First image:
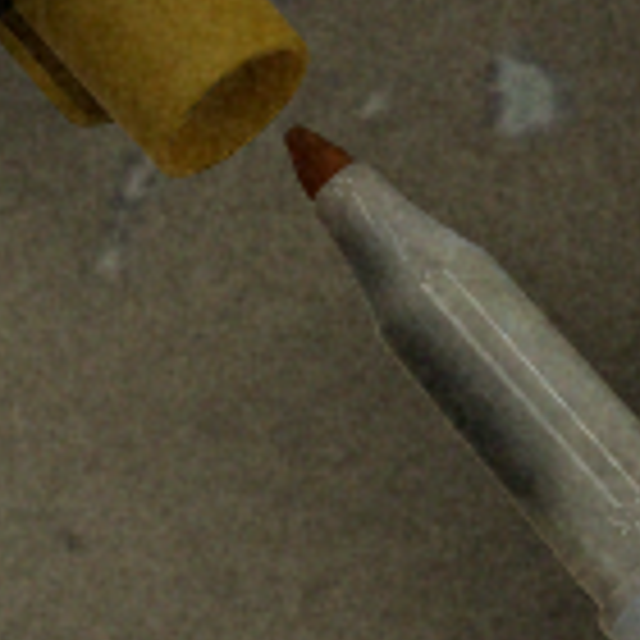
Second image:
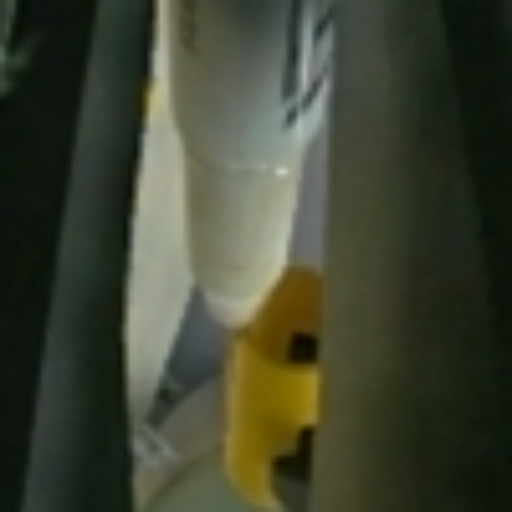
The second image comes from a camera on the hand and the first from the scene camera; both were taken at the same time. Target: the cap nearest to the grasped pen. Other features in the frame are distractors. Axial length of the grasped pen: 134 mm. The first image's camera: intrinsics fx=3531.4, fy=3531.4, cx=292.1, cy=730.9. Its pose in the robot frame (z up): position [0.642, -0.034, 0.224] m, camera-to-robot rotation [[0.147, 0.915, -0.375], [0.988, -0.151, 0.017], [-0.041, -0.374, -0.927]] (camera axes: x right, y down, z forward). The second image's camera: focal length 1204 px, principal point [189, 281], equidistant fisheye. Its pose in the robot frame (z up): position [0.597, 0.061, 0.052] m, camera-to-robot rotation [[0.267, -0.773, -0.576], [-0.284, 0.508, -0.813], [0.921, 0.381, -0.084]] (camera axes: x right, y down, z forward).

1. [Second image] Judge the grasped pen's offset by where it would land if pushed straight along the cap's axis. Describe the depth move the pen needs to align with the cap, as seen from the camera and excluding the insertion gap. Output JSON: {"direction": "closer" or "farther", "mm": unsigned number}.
{"direction": "farther", "mm": 2}
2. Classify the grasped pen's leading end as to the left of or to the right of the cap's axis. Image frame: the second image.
Left
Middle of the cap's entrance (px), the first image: [235, 111]
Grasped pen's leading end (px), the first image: [291, 130]
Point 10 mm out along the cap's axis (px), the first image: [347, 239]
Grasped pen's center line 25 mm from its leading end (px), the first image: [565, 449]
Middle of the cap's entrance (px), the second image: [300, 317]
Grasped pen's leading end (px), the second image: [231, 326]
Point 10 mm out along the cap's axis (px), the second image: [309, 266]
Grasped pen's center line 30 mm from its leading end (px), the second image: [243, 137]
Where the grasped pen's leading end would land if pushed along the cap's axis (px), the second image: [231, 330]
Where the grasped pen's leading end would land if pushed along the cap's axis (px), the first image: [282, 120]
